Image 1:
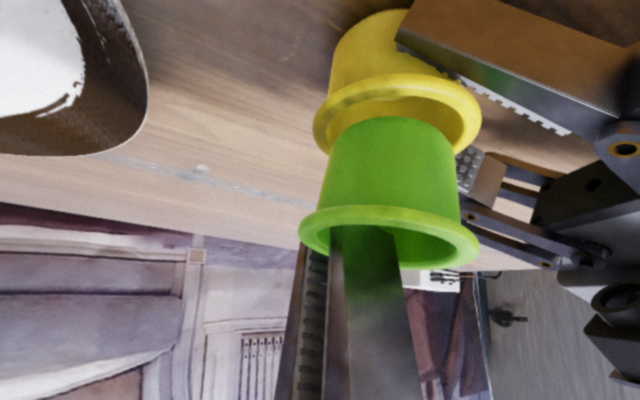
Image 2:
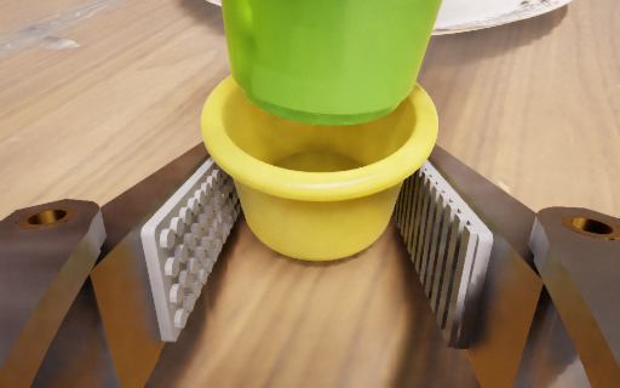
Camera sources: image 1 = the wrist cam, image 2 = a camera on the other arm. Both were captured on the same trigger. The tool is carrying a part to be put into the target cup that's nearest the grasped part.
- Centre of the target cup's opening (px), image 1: (391, 139)
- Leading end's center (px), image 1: (390, 151)
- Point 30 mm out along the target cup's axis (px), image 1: (391, 224)
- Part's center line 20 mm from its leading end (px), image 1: (385, 205)
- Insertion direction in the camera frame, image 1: [0.07, -0.94, 0.32]
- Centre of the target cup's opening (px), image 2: (319, 103)
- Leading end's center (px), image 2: (321, 83)
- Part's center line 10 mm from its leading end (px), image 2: (325, 37)
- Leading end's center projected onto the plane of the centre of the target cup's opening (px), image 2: (320, 101)
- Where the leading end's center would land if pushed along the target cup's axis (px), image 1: (390, 138)

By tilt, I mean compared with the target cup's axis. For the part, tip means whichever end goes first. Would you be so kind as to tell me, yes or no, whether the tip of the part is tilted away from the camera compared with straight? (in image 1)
Yes

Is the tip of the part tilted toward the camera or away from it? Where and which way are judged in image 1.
away

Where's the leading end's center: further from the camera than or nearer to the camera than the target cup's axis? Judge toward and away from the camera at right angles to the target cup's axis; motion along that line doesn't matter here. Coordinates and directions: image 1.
Nearer

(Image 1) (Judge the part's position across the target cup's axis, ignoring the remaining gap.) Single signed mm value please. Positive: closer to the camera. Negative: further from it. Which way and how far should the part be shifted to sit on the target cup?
-1

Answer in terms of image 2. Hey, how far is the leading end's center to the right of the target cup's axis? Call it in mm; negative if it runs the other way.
0

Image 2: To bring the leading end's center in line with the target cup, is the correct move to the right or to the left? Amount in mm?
0 mm
